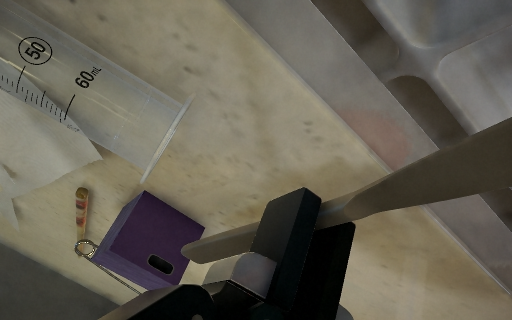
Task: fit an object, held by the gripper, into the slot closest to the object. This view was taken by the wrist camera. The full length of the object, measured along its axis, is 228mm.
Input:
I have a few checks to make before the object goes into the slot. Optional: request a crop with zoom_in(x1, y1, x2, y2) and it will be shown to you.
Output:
zoom_in(140, 200, 260, 320)
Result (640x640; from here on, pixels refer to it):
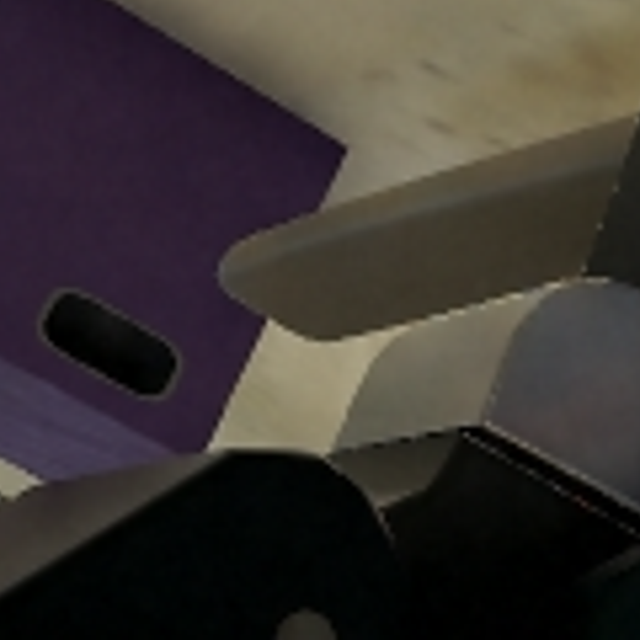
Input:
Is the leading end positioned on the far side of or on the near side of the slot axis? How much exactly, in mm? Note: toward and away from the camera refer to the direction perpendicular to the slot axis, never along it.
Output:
6 mm to the far side
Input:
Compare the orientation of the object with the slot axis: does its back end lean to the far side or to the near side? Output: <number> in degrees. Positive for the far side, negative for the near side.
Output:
0
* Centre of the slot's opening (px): (111, 345)
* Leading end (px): (270, 296)
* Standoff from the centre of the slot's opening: 31 mm
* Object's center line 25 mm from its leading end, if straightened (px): (384, 263)
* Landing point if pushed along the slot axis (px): (157, 329)
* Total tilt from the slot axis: 0°
